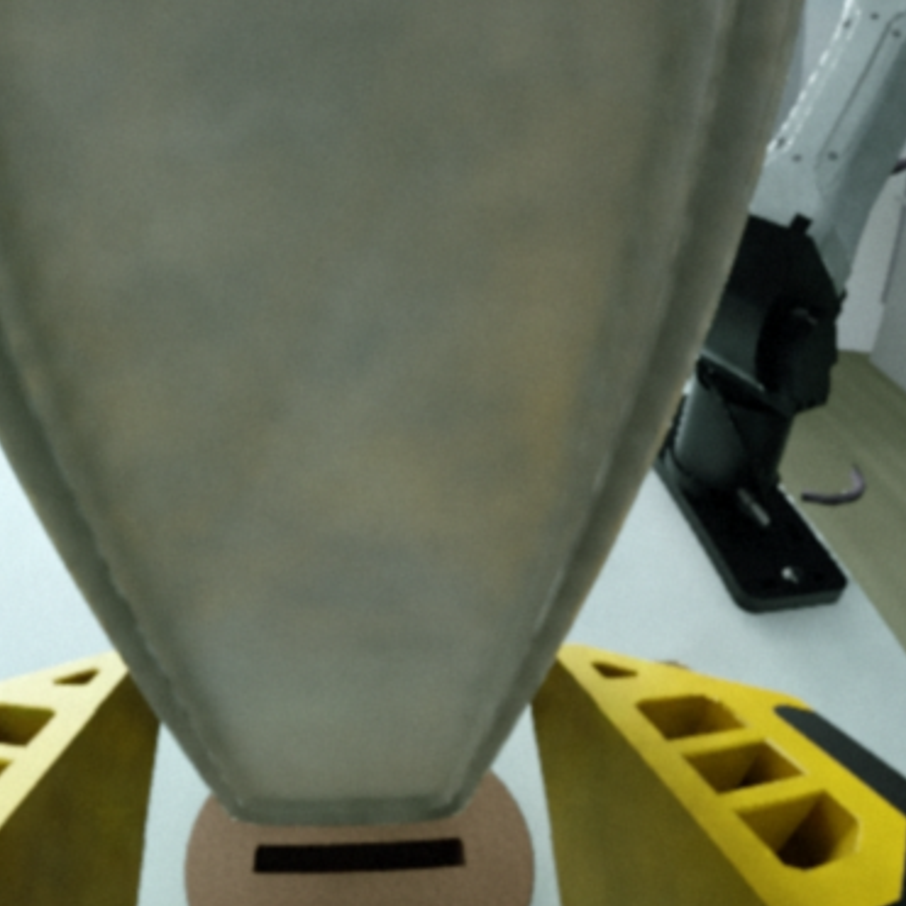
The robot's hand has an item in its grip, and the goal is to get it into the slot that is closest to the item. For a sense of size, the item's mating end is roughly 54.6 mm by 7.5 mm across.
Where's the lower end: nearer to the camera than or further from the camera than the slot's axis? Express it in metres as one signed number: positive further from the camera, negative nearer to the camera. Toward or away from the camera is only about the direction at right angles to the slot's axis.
0.0039
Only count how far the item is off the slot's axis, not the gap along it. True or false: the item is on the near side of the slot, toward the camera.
False
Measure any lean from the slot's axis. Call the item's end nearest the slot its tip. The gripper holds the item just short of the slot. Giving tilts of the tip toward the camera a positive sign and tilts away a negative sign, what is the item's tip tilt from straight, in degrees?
-14°
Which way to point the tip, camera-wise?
Toward the camera.
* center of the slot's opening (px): [359, 857]
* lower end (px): [347, 811]
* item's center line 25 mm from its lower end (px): [346, 784]
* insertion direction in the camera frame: [0.04, 0.81, 0.59]
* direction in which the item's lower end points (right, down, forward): [0.02, 0.64, 0.76]
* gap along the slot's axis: 0.0202 m
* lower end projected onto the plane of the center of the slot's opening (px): [349, 845]
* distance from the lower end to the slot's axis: 0.0046 m
